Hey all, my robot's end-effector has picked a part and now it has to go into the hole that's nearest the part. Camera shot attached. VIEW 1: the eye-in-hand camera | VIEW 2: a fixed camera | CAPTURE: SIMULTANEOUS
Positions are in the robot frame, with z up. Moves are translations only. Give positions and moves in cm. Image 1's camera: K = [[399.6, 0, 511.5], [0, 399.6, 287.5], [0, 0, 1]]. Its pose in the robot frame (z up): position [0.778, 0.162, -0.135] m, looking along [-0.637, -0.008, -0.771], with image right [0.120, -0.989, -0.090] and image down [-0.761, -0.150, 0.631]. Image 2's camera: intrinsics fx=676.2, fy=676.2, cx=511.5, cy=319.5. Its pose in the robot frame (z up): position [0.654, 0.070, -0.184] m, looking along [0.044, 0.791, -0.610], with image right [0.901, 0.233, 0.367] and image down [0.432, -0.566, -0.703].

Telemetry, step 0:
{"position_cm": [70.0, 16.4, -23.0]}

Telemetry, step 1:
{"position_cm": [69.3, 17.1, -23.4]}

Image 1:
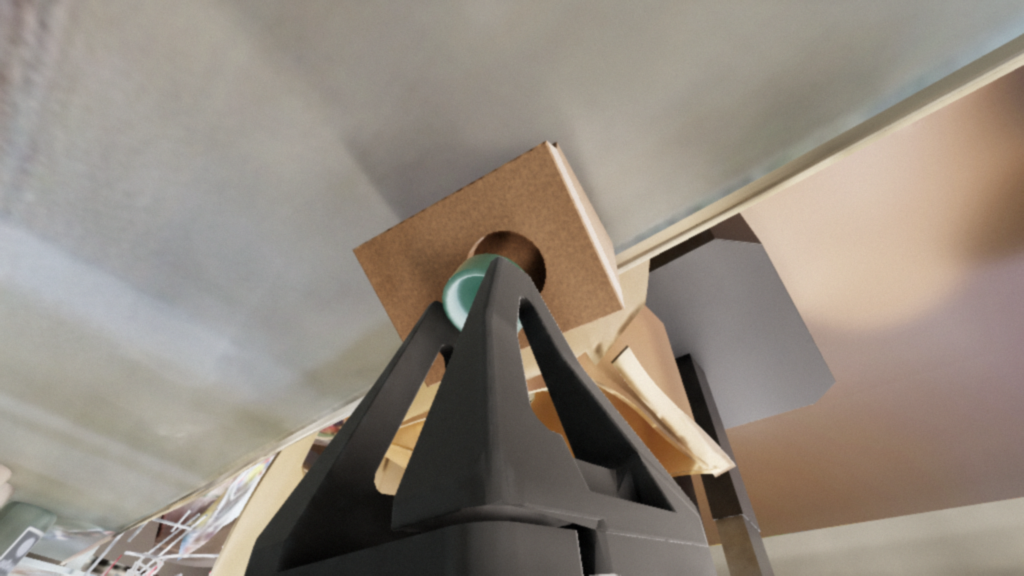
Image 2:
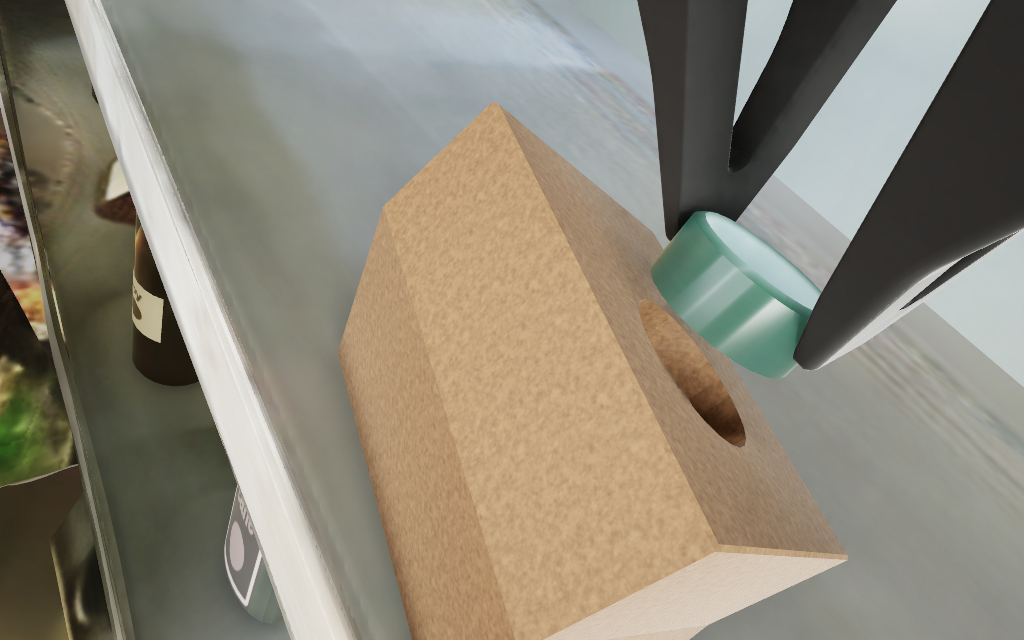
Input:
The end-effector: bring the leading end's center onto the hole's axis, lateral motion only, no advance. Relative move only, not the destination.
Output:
[0.5, -0.1, -0.2]
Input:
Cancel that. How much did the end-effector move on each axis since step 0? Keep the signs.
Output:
[-0.7, 0.7, -0.4]
